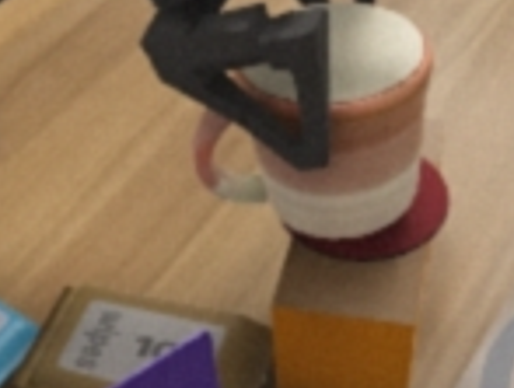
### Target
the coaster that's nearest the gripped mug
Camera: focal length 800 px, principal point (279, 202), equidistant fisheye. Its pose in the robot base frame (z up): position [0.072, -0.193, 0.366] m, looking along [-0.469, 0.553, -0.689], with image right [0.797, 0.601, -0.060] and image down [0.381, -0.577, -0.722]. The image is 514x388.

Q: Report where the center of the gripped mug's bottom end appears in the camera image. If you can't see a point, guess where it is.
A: (342, 186)
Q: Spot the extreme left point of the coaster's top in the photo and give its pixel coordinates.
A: (274, 193)
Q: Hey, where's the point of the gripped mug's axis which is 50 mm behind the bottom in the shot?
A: (335, 106)
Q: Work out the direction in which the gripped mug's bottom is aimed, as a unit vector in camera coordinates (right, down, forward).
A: [0.11, 0.73, 0.68]
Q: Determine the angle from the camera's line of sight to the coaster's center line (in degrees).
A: 47°
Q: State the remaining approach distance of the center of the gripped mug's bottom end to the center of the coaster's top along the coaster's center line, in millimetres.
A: 13 mm
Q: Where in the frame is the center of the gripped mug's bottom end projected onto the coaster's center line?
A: (362, 174)
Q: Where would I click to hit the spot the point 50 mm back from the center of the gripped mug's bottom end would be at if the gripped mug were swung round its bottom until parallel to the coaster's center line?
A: (341, 106)
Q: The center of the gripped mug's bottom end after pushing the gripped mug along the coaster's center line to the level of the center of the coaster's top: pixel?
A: (342, 206)
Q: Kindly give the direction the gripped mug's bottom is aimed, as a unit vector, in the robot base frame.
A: [0.05, 0.02, -1.00]
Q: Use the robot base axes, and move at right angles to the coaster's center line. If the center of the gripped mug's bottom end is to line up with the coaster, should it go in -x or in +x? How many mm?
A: +x, 4 mm
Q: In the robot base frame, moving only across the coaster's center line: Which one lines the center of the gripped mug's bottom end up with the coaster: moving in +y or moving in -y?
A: +y
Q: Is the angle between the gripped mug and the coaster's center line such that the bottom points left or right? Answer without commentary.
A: right
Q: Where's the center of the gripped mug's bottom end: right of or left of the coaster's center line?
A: left
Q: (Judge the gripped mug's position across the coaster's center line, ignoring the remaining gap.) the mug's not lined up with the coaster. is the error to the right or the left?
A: to the left
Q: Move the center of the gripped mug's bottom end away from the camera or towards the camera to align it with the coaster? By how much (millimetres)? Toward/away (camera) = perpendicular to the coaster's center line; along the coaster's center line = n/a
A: Hard to tell from this view: somewhere between 4 mm away and 16 mm away. A closer look or another angle would help.
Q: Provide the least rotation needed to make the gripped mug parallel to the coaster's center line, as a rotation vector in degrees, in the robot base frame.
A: [-1, 3, 0]
